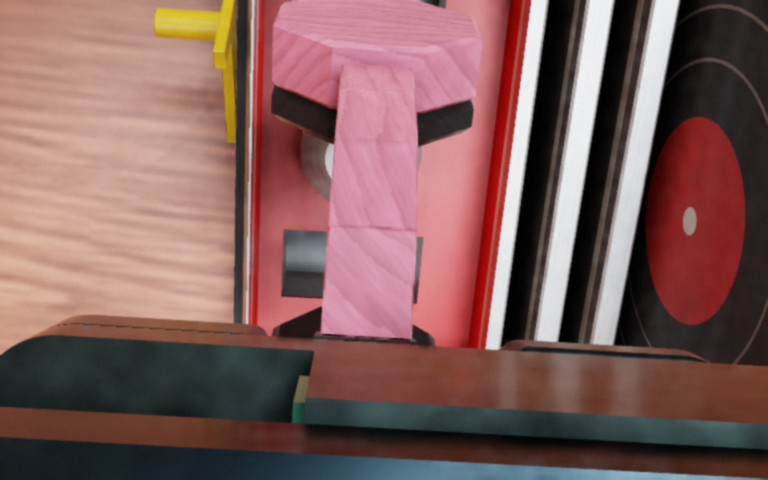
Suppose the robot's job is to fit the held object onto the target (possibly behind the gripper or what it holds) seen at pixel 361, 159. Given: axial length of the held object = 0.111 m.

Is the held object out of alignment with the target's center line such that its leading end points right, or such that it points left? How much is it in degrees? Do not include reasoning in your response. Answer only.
1 deg right
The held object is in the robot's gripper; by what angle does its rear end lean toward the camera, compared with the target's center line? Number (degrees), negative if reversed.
-5
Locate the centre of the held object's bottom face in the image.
[363, 200]
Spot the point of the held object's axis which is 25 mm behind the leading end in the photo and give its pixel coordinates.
[361, 243]
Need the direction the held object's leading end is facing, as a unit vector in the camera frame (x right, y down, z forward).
[-0.01, -0.46, 0.89]
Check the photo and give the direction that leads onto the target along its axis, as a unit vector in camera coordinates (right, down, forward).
[-0.03, -0.38, 0.93]
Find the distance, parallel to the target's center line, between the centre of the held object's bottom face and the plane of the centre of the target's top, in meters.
0.037 m
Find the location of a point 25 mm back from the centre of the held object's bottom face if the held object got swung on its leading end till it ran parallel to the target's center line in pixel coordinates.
[364, 235]
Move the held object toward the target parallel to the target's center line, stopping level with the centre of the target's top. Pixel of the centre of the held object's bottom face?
[361, 159]
